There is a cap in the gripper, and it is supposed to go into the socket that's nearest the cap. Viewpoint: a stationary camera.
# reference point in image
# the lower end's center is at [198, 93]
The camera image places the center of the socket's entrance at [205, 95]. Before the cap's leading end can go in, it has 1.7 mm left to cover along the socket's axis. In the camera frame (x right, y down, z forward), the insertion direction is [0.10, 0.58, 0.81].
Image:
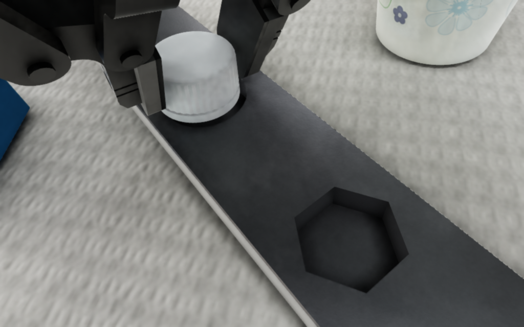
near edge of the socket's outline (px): [215, 124]
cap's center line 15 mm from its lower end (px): [192, 61]
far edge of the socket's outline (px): [197, 70]
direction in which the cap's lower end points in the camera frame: [0.02, 0.62, 0.79]
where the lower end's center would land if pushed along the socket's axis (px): [199, 96]
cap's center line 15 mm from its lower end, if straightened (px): [188, 62]
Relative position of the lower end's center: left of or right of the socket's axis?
left
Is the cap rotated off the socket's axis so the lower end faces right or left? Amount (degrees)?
left, 5°
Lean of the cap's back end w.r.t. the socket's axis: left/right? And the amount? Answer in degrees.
right, 5°
